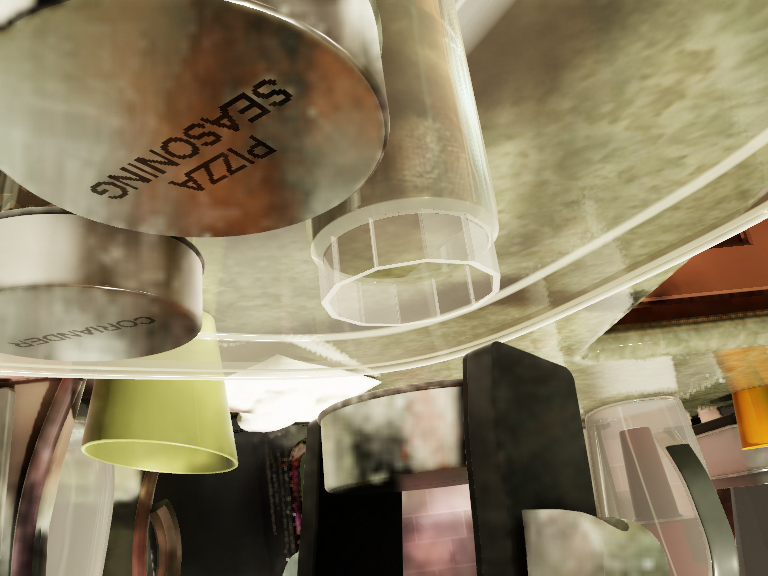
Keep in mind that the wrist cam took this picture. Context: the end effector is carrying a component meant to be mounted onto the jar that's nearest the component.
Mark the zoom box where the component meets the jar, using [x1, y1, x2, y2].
[250, 130, 670, 550]
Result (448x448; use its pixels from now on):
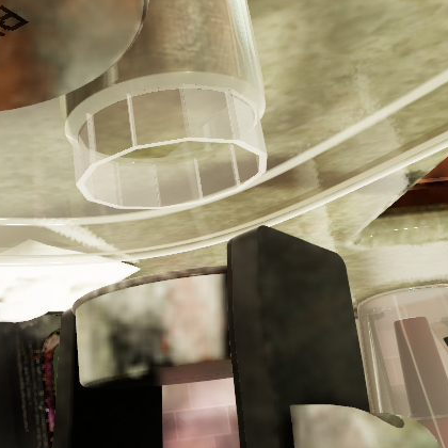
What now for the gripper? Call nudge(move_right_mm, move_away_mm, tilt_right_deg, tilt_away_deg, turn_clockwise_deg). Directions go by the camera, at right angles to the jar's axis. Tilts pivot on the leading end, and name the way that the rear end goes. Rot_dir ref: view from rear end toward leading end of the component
nudge(-0.5, -2.1, 1, 1, 0)
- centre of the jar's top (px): (172, 178)
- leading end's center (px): (192, 295)
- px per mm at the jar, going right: 5.1
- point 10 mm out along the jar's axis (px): (179, 227)
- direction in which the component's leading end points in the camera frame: [-0.10, -0.92, 0.38]
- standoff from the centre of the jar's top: 23 mm
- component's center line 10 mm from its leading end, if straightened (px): (200, 350)
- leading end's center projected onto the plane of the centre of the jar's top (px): (175, 181)
